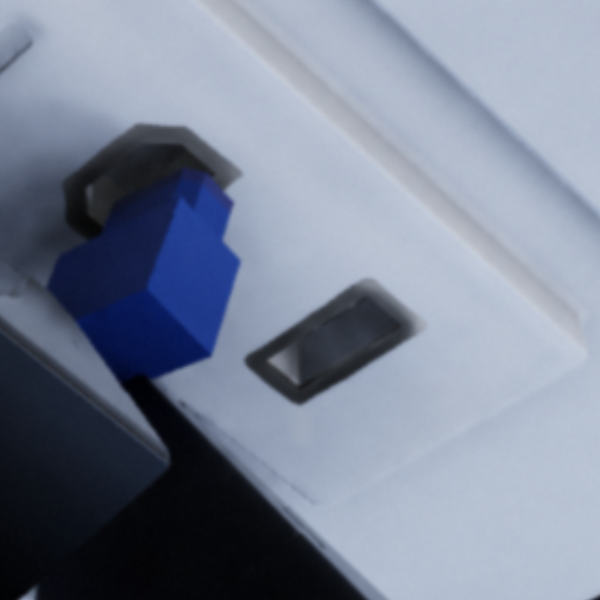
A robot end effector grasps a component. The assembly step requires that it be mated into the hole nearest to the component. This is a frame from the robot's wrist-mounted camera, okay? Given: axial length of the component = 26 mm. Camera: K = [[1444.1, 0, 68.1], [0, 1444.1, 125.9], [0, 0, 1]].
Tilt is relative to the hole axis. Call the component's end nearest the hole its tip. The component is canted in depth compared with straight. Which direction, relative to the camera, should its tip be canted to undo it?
Away from the camera
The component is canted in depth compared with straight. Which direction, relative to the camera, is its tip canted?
Toward the camera
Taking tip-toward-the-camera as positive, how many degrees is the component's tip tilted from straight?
6 degrees
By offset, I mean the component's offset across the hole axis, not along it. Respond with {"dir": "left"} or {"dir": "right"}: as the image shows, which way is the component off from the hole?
{"dir": "right"}
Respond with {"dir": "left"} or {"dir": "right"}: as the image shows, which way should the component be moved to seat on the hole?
{"dir": "left"}
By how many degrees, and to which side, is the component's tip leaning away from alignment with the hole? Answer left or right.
8 degrees, right
